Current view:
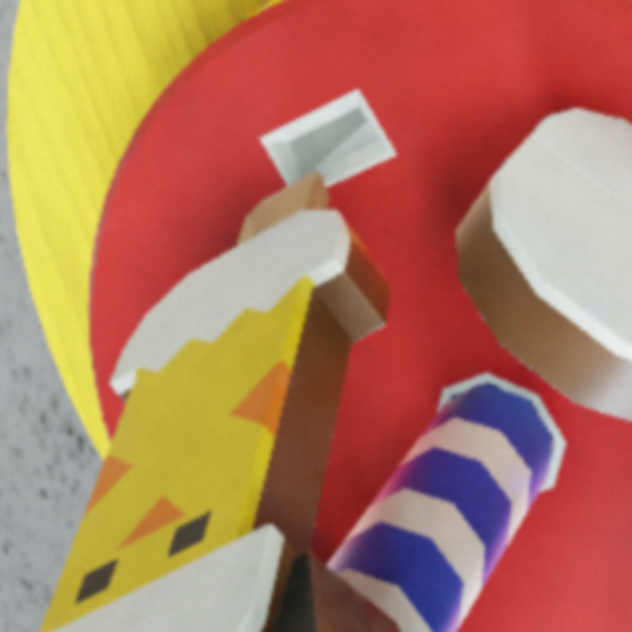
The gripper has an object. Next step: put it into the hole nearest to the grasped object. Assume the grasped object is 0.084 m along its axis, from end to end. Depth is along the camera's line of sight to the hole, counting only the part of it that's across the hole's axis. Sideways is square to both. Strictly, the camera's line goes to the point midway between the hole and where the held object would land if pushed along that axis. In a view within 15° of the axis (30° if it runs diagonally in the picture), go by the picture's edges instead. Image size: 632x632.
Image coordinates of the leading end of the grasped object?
(292, 189)
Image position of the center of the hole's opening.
(327, 146)
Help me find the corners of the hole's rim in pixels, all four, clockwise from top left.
(271, 142), (355, 101), (383, 149), (299, 189)
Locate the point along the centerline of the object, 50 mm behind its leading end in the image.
(202, 498)
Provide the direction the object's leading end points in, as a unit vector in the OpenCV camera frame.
[0.18, -0.36, 0.91]
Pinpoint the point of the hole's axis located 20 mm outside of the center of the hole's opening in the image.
(242, 220)
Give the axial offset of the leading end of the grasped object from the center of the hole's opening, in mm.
6.6 mm
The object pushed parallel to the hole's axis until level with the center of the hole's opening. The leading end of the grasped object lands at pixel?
(318, 166)
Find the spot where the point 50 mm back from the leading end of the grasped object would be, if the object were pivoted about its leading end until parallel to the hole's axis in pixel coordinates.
(31, 424)
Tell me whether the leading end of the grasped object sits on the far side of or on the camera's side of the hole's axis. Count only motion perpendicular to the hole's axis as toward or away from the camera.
Far side
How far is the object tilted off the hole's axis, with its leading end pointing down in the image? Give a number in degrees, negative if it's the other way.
-16
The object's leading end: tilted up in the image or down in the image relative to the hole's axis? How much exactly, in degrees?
Up, 16°
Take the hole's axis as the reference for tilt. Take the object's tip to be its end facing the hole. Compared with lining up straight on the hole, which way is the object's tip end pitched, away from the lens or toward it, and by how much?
Away from the lens, 8°
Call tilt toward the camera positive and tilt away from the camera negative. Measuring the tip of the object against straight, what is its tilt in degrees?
-8°
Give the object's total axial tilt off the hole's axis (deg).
18°
